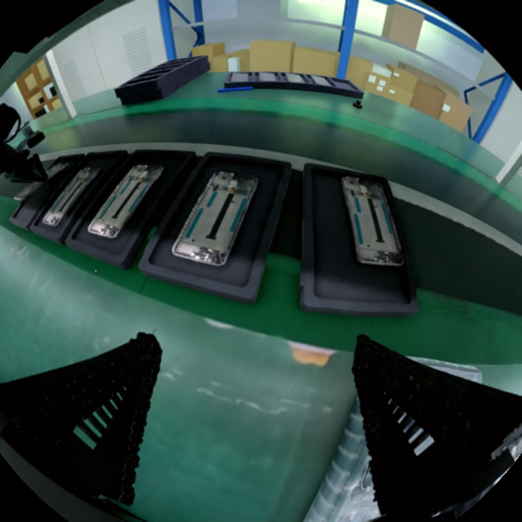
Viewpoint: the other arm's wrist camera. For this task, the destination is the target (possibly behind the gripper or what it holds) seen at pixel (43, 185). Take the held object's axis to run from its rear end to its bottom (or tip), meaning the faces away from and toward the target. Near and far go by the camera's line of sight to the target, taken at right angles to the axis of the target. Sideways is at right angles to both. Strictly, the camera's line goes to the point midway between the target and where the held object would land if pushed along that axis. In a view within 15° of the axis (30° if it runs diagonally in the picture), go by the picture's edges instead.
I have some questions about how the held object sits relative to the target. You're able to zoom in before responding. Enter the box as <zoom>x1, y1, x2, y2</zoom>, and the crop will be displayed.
<zoom>0, 140, 140, 280</zoom>
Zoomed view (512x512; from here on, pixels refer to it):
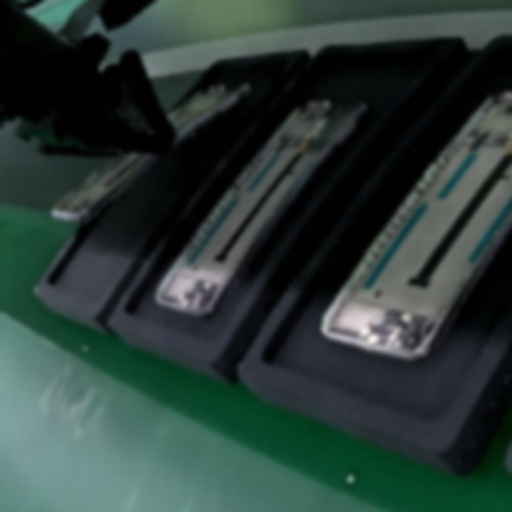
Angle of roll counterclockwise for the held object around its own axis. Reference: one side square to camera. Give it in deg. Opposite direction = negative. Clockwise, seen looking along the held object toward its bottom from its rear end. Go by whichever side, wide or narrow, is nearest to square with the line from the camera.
+22.0
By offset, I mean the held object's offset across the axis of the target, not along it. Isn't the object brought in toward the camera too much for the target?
Yes
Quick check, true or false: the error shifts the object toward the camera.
True
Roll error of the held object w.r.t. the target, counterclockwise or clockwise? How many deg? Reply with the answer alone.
1.1° counterclockwise
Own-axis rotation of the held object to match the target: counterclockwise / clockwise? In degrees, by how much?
1.1° clockwise
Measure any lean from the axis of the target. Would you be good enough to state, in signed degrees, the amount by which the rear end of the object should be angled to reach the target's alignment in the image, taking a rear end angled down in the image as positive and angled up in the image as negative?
+13.5°
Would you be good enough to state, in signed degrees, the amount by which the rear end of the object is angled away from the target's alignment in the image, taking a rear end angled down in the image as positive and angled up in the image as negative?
-13.5°
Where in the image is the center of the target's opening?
(158, 167)
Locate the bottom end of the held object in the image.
(151, 152)
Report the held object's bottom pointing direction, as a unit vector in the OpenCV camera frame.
[-0.07, 0.67, 0.74]
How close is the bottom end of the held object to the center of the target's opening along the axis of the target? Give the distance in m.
0.0219 m
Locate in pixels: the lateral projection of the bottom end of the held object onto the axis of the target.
(143, 147)
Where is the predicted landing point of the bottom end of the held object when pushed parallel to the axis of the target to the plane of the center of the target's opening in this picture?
(166, 172)
